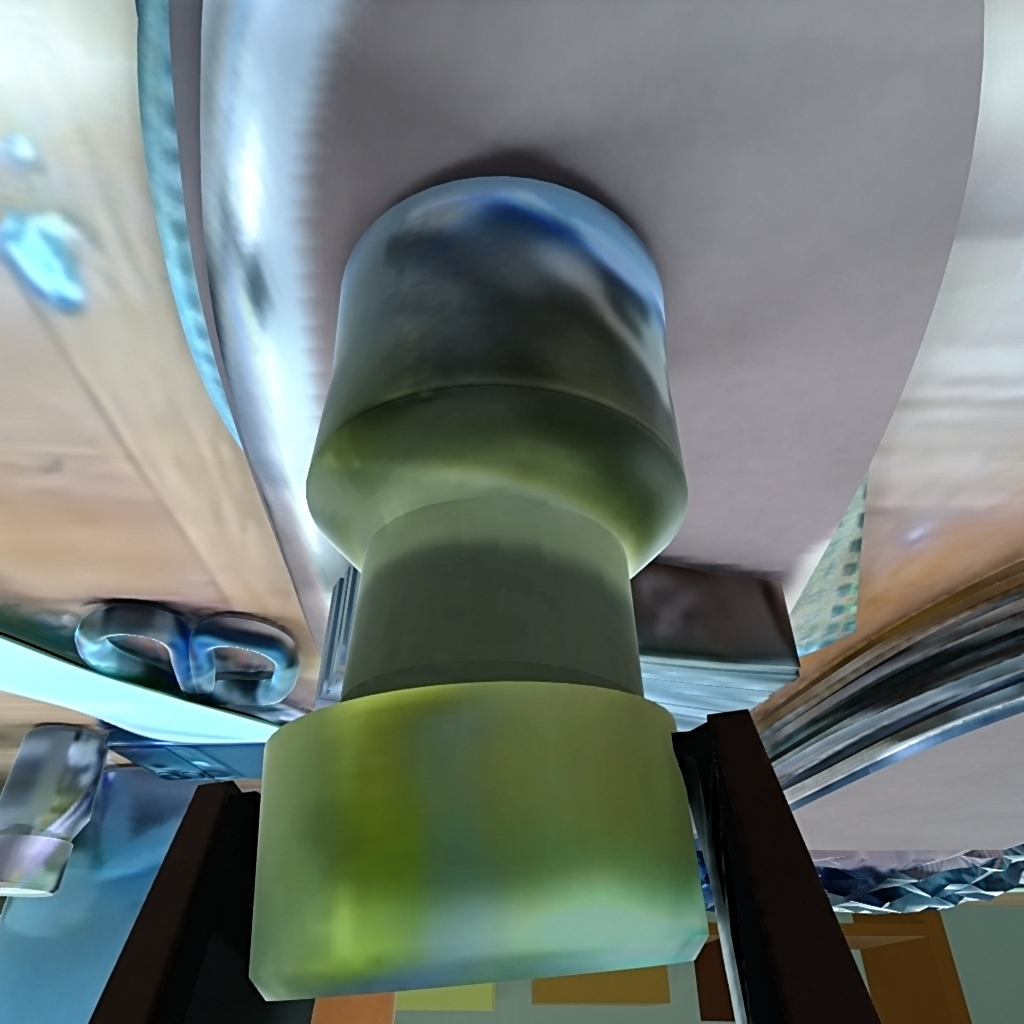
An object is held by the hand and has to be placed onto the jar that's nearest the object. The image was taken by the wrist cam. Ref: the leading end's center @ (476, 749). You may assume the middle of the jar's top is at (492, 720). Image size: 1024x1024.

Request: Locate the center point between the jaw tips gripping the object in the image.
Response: (487, 822)
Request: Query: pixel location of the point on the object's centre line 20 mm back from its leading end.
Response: (486, 946)
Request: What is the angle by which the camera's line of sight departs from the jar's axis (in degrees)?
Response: 71.3°
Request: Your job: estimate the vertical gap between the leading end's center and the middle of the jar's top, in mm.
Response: 5.2 mm
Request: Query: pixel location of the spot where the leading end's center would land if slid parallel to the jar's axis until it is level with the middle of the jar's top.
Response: (477, 706)
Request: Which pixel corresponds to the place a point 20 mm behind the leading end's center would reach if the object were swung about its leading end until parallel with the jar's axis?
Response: (470, 946)
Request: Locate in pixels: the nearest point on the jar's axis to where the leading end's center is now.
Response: (492, 761)
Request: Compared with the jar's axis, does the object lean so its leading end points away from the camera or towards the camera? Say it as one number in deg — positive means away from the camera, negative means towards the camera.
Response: -2.9
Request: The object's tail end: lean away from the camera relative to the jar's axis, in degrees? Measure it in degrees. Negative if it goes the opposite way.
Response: +2.9
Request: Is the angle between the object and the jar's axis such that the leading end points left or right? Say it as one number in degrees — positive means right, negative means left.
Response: -4.9
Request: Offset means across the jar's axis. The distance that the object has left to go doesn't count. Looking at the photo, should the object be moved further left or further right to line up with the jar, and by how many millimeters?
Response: Further right, 1.9 mm
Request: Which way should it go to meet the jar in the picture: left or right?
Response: Right
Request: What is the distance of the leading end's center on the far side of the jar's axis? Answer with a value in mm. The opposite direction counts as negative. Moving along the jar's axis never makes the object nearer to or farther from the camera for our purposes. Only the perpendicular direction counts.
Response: -4.9
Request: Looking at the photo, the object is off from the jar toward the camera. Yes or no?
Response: Yes
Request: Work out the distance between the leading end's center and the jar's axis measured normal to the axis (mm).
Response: 5.3 mm
